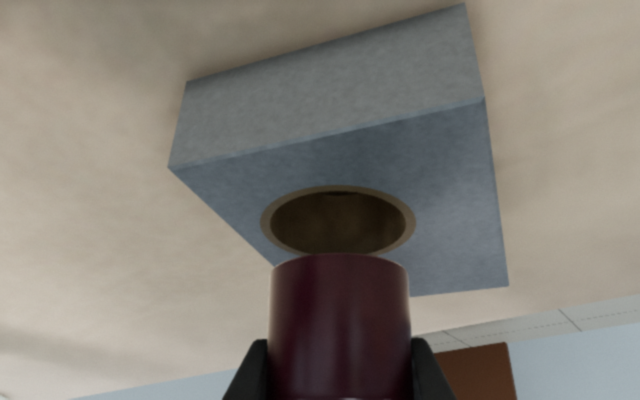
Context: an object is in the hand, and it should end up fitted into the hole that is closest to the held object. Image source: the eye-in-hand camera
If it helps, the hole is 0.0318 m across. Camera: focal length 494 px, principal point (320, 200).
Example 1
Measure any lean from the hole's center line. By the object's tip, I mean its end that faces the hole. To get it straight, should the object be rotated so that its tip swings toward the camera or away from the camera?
Away from the camera
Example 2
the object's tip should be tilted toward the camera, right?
no
